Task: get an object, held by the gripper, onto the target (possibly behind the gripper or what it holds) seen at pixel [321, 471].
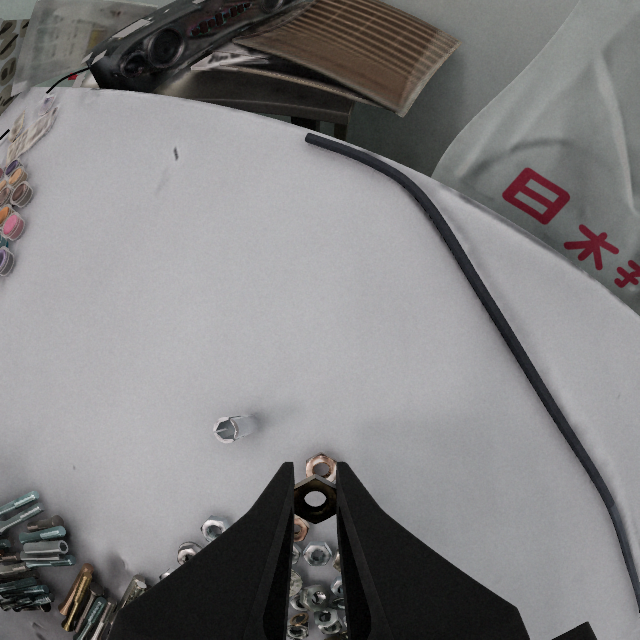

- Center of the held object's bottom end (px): (315, 495)
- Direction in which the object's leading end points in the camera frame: [-0.02, 0.22, 0.97]
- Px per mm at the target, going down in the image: 1.9
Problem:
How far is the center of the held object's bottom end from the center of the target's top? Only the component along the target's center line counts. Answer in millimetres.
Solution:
Can't tell exactly from nearly end-on: roughly 46 to 64 mm. A look from the side would settle it.
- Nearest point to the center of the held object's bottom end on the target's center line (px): (325, 500)
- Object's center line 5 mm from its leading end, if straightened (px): (315, 500)
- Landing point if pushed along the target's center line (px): (315, 467)
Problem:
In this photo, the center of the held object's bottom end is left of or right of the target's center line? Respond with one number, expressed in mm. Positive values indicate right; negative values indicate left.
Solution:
-3
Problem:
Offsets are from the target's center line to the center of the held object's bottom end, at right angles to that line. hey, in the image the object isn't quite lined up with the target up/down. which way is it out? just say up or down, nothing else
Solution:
up
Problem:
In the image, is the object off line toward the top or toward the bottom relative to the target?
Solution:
Toward the top
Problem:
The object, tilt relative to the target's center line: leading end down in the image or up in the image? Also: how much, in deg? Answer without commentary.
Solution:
Up, 1 degree
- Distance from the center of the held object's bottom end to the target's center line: 4 mm
